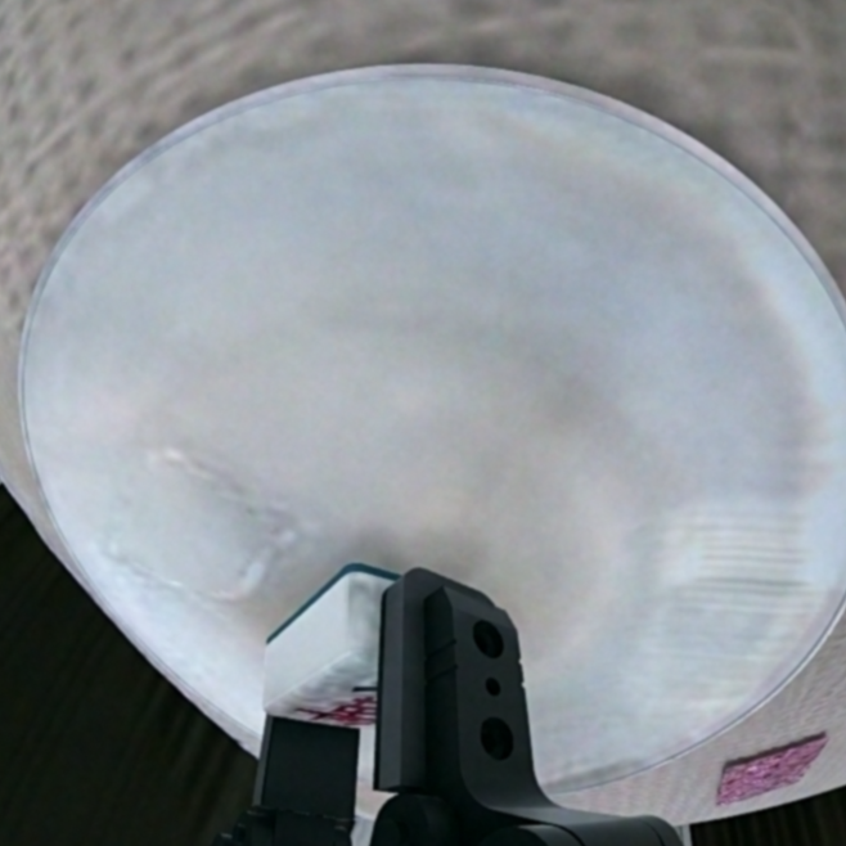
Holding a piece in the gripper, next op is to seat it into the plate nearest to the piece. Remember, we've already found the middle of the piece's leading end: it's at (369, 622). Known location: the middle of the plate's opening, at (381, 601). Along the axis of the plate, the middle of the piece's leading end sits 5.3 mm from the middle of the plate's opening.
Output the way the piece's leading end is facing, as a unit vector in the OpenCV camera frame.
[-0.07, -0.69, 0.72]
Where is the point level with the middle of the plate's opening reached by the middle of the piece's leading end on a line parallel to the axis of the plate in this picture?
(374, 603)
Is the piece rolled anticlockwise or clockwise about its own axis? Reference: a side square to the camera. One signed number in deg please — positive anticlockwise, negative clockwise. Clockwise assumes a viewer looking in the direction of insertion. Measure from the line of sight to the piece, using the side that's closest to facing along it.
-33
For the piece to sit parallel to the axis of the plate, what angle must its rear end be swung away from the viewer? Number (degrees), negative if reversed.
-6
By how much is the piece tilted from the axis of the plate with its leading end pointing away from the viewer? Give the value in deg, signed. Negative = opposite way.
-6
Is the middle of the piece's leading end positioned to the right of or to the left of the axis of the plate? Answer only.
Left
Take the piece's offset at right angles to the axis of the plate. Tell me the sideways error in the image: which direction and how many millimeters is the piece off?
Left, 1.3 mm
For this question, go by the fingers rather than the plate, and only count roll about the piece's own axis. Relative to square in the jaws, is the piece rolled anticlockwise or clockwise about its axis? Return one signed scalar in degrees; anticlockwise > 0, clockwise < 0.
0
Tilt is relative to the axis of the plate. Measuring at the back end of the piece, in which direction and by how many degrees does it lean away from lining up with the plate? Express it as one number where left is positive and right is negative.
-16°
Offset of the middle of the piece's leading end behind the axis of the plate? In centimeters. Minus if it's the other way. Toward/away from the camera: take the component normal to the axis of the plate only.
0.14
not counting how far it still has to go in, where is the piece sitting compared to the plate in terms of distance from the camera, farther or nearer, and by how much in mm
farther, 1.4 mm
